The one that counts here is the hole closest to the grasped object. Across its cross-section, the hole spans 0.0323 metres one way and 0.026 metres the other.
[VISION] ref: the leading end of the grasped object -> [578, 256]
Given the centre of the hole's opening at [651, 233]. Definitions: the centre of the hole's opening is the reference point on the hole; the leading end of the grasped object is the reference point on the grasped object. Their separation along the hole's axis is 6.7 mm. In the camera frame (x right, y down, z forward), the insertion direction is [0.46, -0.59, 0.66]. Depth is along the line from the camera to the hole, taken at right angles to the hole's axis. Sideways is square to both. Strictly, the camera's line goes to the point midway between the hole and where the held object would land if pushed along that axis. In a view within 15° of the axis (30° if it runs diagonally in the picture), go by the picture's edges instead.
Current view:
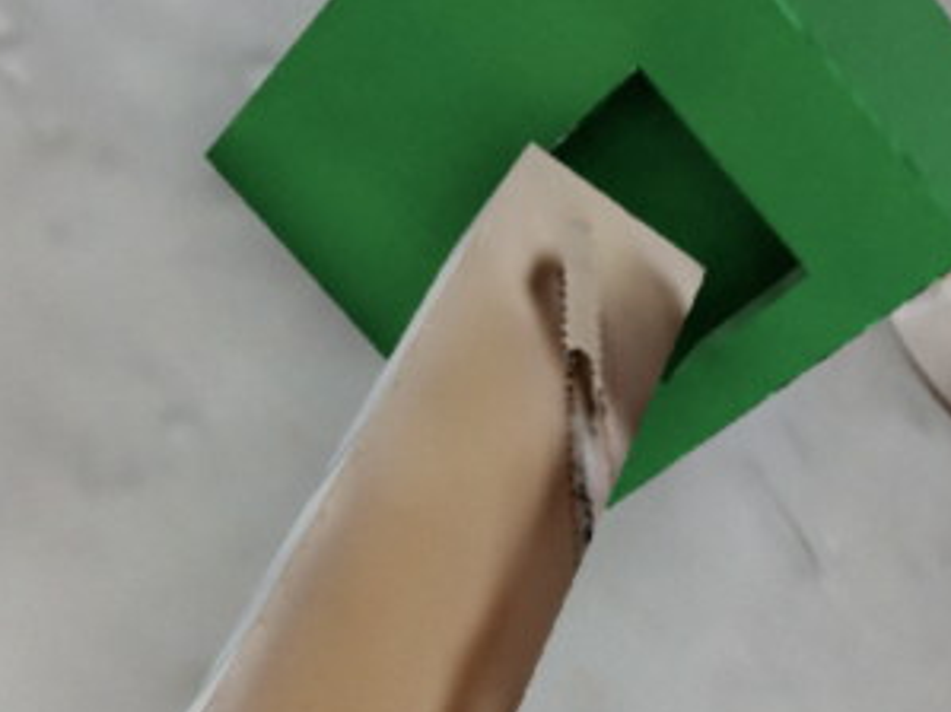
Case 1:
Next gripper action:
Tilt the grasped object's tail end 10 degrees left and 5 degrees towards the camera, pivoting on its leading end. Twist it 8 degrees clockwise, as seen from its tail end. Move the grasped object 0.005 m right and 0.005 m towards the camera. Then push it straight in.
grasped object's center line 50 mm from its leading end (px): [427, 524]
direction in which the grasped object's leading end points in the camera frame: [0.38, -0.73, 0.56]
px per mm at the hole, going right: 8.1
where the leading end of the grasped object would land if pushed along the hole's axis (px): [599, 234]
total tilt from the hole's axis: 11 degrees
